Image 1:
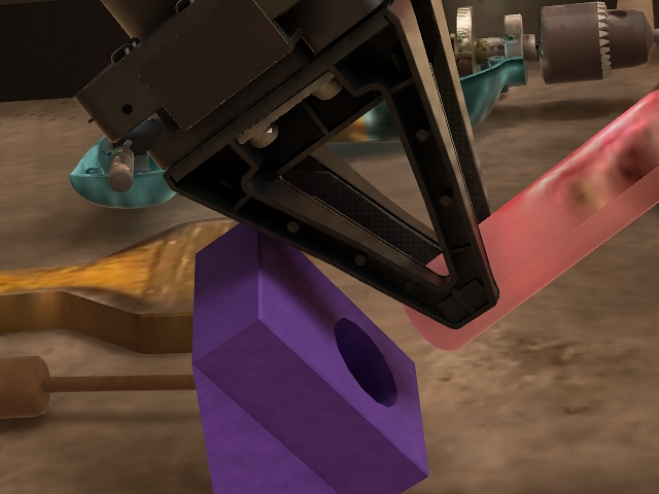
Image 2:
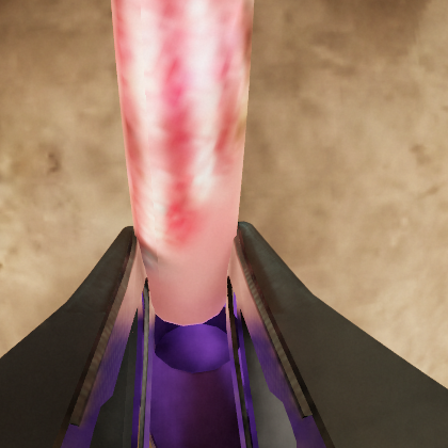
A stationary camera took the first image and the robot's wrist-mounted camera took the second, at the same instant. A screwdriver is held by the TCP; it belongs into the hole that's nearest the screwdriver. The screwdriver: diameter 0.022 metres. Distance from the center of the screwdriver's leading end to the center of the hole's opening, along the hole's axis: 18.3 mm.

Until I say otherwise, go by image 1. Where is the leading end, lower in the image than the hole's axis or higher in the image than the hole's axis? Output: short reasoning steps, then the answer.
Leading end at (424, 321), hole at (366, 362)
Gap along the axis ≈ 18.3 mm
Pushed straight in, it lands at (367, 358)
Its miss has a component of 2.7 px up in the image
Scale that way ≈ 3.94 px/mm
Offset = 2.7 / 3.94 = 0.7 mm
Answer: higher

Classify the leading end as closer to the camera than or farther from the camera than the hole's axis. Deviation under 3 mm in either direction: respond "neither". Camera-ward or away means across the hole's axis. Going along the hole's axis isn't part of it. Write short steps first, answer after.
Image 1: leading end at (424, 321), hole at (366, 362)
Image 2: leading end at (186, 294), hole at (196, 333)
Let g be the gap along the axis, d the offset away from image 1's camera, and s the offset downward in image 1
s ≈ -0.7 mm
In image 1 it looks 17.9 mm out along the axis: 0.93 g + 0.35 d = 17.9
In image 2 it looks -2.3 mm across the axis (right is positive): -0.97 d + 0.23 s = -2.3
Solving: g = 18.4 mm, d = 2.2 mm
Answer: neither

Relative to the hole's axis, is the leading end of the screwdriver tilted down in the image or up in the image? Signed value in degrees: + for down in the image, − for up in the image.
4

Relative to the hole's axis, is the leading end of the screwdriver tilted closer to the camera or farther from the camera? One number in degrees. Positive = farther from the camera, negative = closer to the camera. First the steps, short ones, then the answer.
If it were straight, the screwdriver would be seen about 72° from end-on
It's seen about 70° from end-on
Its back end leans 72 - 70 = 2° closer to the camera, so its leading end points farther from the camera
Answer: 2
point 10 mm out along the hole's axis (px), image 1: (397, 342)
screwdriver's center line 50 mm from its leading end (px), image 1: (579, 204)
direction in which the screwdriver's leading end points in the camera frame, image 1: [-0.73, 0.58, 0.36]
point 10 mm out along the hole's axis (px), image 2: (195, 313)
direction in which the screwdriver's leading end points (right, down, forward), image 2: [0.01, 0.84, 0.54]
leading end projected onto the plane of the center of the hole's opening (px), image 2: (188, 334)
